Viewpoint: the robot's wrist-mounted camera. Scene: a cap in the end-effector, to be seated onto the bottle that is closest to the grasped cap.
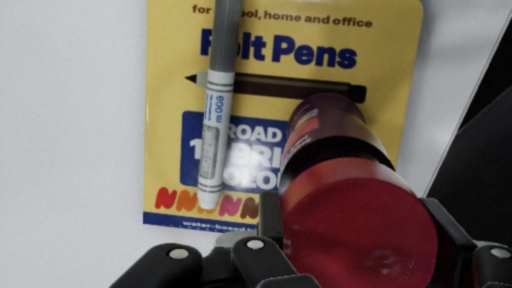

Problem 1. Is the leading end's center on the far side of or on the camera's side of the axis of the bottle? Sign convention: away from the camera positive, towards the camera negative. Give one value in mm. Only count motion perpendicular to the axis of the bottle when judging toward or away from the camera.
-3.3
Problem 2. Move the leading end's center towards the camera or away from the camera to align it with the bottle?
Away
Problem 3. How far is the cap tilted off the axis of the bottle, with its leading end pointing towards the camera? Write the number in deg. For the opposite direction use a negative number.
-1
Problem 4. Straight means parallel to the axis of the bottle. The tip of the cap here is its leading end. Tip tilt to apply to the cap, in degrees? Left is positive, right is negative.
-4°
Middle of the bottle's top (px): (340, 204)
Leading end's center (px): (346, 226)
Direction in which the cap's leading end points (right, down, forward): [0.03, -0.27, 0.96]
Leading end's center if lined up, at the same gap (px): (346, 235)
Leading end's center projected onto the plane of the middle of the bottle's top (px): (340, 196)
